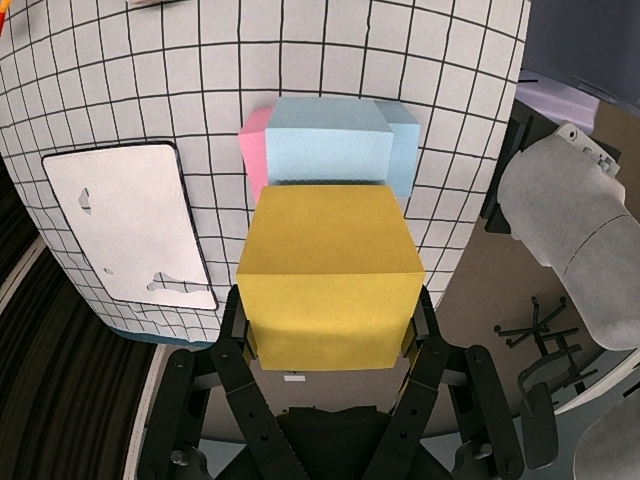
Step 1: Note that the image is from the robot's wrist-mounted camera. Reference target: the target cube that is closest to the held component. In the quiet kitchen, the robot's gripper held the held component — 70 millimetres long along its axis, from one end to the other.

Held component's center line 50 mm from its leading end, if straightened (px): [328, 303]
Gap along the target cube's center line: 14 mm
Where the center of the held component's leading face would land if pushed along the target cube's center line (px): [325, 222]
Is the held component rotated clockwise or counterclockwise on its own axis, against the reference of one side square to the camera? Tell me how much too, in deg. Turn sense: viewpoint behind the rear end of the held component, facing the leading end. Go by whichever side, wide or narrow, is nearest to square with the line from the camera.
Clockwise, 2°
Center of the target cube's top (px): [327, 185]
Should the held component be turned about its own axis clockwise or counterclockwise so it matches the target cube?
Clockwise
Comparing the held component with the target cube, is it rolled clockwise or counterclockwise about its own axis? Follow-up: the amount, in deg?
Counterclockwise, 2°
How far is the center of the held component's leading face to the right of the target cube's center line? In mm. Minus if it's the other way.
-2
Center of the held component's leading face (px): [326, 236]
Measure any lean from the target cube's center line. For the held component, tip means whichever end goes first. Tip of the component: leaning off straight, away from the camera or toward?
Away
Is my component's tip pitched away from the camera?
Yes.
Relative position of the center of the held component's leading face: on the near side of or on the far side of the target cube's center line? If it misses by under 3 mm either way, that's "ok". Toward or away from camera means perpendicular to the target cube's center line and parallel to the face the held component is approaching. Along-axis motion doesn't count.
Far side
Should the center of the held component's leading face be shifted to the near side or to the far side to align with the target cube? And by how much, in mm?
Near side, 27 mm
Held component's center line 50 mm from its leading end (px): [328, 298]
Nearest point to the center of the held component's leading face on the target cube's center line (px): [328, 198]
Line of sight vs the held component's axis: 37°
